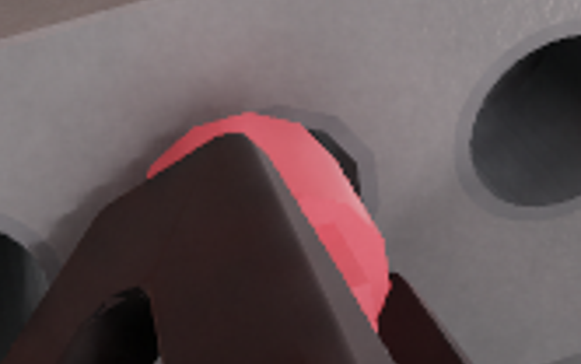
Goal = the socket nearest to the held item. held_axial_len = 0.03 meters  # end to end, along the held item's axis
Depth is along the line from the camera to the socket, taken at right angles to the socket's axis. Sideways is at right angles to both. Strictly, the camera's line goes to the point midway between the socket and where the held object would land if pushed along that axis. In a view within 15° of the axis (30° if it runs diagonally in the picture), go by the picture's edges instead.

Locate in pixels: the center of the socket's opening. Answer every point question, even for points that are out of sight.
[263, 214]
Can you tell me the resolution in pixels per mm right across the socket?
11.7
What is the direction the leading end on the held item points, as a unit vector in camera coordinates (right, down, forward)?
[-0.21, -0.43, 0.88]
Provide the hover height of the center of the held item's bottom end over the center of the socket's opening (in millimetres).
2.0 mm
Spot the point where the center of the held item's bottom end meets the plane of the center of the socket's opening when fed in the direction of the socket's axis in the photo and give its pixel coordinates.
[230, 189]
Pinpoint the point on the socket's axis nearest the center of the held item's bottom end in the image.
[270, 227]
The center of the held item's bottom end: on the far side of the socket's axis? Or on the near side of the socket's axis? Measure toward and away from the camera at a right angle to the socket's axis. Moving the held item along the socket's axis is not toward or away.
near side
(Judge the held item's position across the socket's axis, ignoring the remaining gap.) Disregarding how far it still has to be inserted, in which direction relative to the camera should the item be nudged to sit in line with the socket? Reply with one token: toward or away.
away
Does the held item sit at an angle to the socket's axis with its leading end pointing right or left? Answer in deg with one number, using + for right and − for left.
1
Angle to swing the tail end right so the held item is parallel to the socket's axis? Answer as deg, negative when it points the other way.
1
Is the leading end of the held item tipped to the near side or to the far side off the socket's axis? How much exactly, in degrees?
far side, 5 deg
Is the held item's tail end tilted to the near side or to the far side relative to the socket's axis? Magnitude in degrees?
near side, 5 deg
